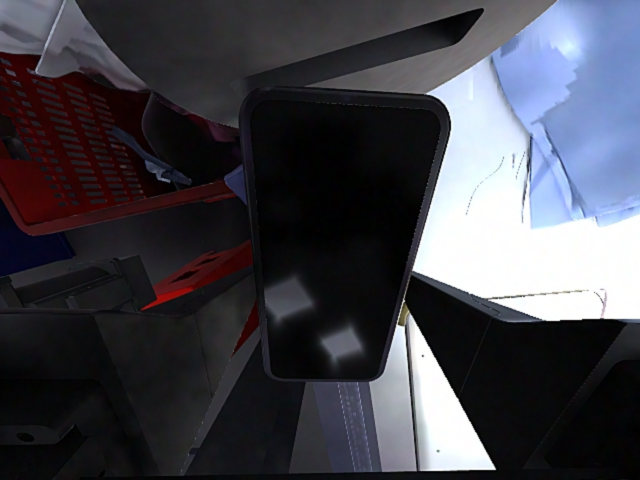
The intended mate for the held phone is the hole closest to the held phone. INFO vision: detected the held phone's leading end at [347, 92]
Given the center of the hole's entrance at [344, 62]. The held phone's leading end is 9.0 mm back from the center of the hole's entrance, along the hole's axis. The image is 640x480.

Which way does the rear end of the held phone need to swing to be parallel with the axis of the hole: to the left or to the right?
Right
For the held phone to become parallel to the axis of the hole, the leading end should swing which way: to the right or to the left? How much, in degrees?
Left, 14.8 deg
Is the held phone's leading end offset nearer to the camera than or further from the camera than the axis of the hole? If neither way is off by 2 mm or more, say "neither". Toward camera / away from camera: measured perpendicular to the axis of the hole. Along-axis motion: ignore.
neither
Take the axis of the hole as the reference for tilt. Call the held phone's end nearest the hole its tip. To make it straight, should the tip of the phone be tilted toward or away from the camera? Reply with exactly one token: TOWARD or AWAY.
AWAY
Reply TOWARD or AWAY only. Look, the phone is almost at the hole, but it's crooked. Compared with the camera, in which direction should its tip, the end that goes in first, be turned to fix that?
AWAY
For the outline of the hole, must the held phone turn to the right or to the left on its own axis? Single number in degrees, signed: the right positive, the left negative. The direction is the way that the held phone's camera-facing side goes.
-6.1
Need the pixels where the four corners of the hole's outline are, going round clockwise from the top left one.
[226, 82], [489, 4], [458, 43], [246, 102]
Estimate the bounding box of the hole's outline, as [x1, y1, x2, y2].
[226, 4, 489, 102]
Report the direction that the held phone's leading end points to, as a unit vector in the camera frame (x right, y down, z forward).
[0.05, -0.92, -0.39]
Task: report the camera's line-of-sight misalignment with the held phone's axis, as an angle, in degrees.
74.8 deg
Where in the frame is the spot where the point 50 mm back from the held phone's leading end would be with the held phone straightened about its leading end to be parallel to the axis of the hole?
[365, 224]
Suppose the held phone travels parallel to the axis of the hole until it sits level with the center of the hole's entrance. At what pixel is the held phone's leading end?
[344, 64]
